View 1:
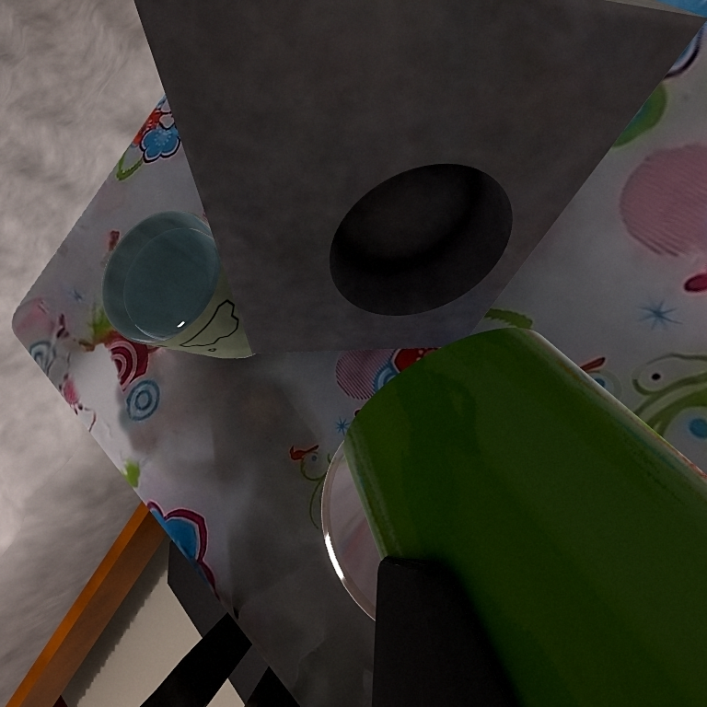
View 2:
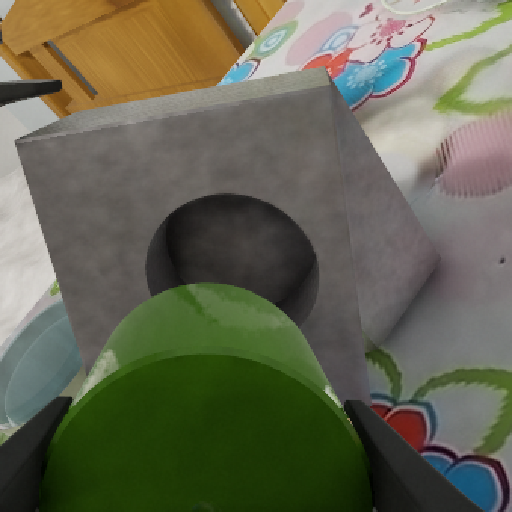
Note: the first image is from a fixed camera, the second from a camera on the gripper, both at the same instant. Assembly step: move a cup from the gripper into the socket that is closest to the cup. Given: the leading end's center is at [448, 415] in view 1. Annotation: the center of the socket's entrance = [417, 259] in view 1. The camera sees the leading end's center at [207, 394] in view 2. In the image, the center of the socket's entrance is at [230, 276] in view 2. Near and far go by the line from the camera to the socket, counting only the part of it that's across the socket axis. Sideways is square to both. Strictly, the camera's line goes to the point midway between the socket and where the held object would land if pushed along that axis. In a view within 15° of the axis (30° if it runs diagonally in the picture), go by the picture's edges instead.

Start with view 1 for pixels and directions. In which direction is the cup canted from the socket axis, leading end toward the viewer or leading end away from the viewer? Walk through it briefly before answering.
If it were straight, the cup would be seen about 73° from end-on
It's seen about 67° from end-on
Its back end leans 73 - 67 = 6° toward the viewer, so its leading end points away from the viewer
Answer: Away
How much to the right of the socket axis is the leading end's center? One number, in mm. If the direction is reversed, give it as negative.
-4.4
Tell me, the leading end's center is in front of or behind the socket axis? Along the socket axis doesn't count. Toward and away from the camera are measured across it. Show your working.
View 1: leading end at [448, 415], socket at [417, 259]
View 2: leading end at [207, 394], socket at [230, 276]
Let g be the gap along the axis, d the offset away from view 1's camera, and s the offset to the right in view 1
s ≈ -4.4 mm
In view 1 it looks 36.0 mm out along the axis: 0.7 g + 0.72 d + 0.02 s = 36.0
In view 2 it looks 2.1 mm across the axis (right is positive): 0.8 d + 0.6 s = 2.1
Solving: g = 45.5 mm, d = 5.9 mm
Answer: Behind
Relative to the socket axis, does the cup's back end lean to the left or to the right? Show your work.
Leading end at [448, 415]
30 mm back along its center line: [545, 559]
If it were straight, that would be at [493, 572]
The difference has a component of 53.7 px to the right
At about 6.13 px/mm, that's 53.7 / 6.13 = 8.8 mm
Its back end leans asin(8.8 / 30) = 17° that way, so its leading end points to the left
Answer: Right
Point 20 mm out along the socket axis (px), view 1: [435, 310]
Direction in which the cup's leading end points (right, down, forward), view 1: [-0.33, -0.67, 0.66]
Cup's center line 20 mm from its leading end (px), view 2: [206, 436]
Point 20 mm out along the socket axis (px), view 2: [221, 310]
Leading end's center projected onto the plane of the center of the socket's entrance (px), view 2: [231, 298]
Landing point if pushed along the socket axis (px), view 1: [408, 277]
